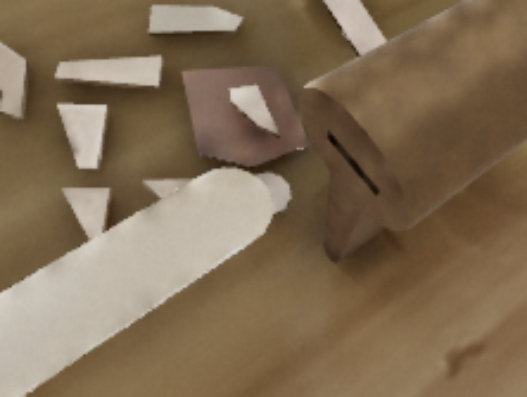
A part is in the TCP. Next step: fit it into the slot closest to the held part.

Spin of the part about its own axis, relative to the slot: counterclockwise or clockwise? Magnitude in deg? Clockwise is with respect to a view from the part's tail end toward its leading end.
clockwise, 10°
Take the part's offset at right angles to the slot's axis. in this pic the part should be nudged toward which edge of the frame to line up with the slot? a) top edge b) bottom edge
b
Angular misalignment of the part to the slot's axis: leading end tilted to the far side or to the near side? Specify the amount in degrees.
near side, 1°
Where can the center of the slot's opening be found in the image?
(353, 163)
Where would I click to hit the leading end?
(264, 185)
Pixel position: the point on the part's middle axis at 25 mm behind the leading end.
(60, 313)
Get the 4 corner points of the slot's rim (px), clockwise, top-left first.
(328, 129), (379, 190), (377, 197), (326, 137)
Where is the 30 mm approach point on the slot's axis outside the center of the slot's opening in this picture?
(134, 304)
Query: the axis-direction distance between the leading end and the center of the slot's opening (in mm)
10.7 mm
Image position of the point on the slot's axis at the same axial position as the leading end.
(285, 207)
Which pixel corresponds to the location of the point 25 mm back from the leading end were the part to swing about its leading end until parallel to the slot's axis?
(58, 311)
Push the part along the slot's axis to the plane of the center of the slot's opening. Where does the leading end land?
(333, 143)
